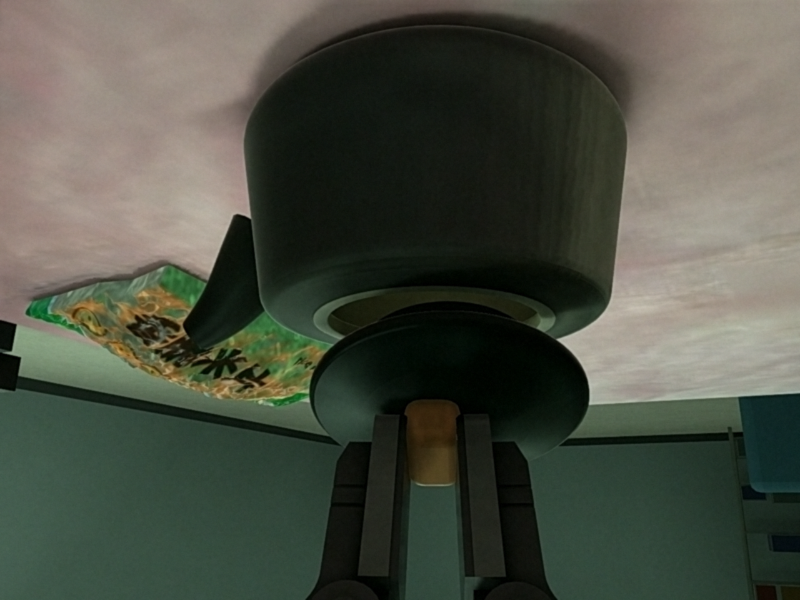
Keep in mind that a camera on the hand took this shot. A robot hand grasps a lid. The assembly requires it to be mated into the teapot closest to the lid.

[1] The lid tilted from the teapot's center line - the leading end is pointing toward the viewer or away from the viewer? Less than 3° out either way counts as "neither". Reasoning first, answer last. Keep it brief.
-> If it were straight, the lid would be seen about 78° from end-on
It's seen about 53° from end-on
Its tail end leans 78 - 53 = 25° toward the viewer, so its leading end points away from the viewer
Answer: away
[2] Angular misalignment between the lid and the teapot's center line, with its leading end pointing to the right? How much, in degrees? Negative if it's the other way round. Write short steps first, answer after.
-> Leading end at [447, 360]
20 mm back along its center line: [447, 436]
If it were straight, that would be at [448, 449]
The difference has a component of 0.7 px to the left
At about 4.63 px/mm, that's 0.7 / 4.63 = 0.2 mm
Its tail end leans asin(0.2 / 20) = 1° that way, so its leading end points to the right
Answer: 1
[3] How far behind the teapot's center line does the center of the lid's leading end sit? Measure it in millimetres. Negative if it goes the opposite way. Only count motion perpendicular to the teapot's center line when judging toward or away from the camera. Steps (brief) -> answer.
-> Leading end at [447, 360], teapot at [433, 324]
Gap along the axis ≈ 11.4 mm
Pushed straight in, it lands at [446, 313]
Its miss has a component of 11.2 px toward the viewer
Scale that way ≈ 1.13 px/mm
Offset = 11.2 / 1.13 = 9.9 mm
Answer: -9.9
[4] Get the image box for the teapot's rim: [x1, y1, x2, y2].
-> [328, 291, 539, 349]
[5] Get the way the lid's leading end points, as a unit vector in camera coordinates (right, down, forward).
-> [0.04, -0.75, 0.66]
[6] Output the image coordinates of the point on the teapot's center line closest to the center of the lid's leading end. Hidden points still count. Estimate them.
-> [433, 369]
